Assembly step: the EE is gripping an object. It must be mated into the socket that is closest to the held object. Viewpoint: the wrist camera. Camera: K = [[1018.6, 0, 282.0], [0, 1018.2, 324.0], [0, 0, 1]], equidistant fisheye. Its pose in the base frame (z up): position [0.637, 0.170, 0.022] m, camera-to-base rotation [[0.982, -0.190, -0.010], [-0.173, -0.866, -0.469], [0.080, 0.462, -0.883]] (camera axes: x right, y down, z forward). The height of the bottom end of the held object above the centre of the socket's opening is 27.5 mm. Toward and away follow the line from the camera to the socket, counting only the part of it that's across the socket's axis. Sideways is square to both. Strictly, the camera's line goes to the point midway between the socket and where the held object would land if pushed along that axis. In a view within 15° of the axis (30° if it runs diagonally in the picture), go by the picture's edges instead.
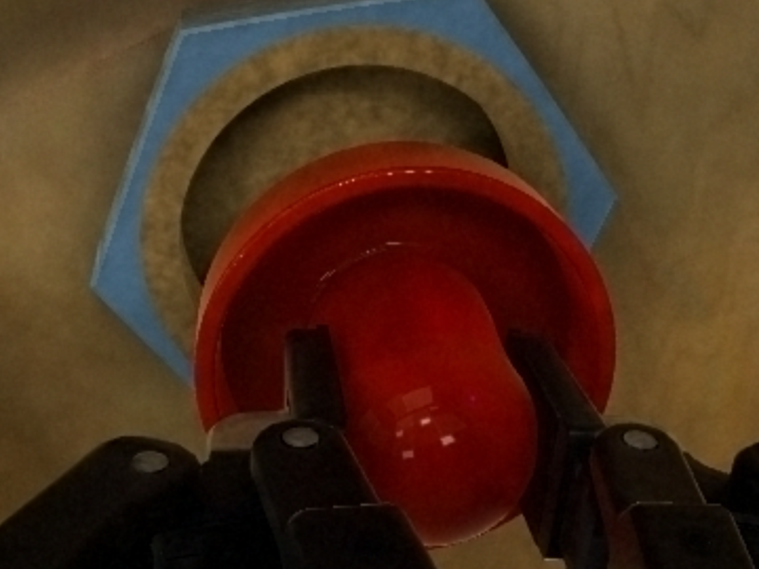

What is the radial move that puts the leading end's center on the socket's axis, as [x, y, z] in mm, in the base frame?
[-1.6, 7.5, 0.0]

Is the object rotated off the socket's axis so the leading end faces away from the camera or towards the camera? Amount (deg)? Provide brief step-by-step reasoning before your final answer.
Leading end at [396, 332]
50 mm back along its center line: [442, 470]
If it were straight, that would be at [455, 492]
The difference has a component of 24.4 px towards the camera
At about 5.3 px/mm, that's 24.4 / 5.3 = 4.6 mm
Its rear end leans asin(4.6 / 50) = 5° that way, so its leading end points away from the camera
=> away, 5°

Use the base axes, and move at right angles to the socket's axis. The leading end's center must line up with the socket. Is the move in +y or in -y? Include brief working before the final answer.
Move right ≈ -0.2 mm, along [0.98, 0.19, 0.00]
Move away from the camera ≈ -7.7 mm, along [0.19, -0.98, 0.00]
y: -0.2 × 0.19 + -7.7 × -0.98 = 7.5 mm
=> +y

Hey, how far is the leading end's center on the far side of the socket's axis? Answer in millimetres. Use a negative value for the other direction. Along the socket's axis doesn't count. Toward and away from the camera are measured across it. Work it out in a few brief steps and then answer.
Leading end at [396, 332], socket at [360, 241]
Gap along the axis ≈ 27.5 mm
Pushed straight in, it lands at [373, 271]
Its miss has a component of 33.0 px away from the camera
Scale that way ≈ 4.29 px/mm
Offset = 33.0 / 4.29 = 7.7 mm
=> 7.7

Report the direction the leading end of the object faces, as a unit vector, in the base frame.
[0.03, -0.09, -1.00]

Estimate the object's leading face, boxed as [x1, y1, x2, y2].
[198, 139, 584, 498]

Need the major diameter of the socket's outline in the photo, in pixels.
358 px

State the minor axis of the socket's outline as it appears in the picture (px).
325 px

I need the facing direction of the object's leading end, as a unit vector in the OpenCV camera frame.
[-0.03, -0.39, 0.92]

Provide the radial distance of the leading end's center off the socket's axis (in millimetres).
7.7 mm
